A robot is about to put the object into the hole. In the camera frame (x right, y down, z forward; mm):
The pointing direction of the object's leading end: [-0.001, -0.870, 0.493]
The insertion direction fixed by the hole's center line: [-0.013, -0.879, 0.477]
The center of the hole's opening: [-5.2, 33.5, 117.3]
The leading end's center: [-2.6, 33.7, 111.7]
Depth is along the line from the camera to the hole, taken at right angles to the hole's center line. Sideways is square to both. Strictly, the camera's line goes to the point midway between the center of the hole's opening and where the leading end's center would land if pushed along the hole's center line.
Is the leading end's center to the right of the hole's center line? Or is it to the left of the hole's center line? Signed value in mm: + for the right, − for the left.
2.4
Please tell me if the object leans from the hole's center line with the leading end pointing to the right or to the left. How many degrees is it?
1° right
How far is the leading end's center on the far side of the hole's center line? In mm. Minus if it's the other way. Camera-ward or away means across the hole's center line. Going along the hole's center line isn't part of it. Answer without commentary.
-4.9
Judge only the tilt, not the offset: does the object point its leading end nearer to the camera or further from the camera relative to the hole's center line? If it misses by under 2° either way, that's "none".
none
